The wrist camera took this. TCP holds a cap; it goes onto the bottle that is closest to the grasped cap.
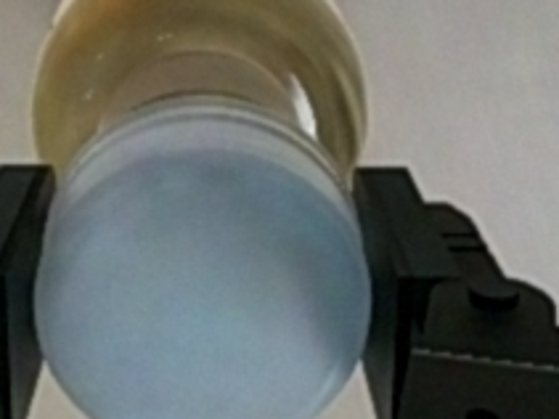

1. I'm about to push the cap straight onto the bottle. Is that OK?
Not yet. Shift the cap 2.3 mm away from the camera. Then guide it straight on.
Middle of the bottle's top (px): (200,201)
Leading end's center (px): (203,243)
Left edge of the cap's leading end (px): (46,244)
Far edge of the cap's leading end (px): (203,381)
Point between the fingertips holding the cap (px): (204,249)
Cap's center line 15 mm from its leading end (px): (203,296)
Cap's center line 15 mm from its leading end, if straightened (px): (203,293)
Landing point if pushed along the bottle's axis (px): (202,186)
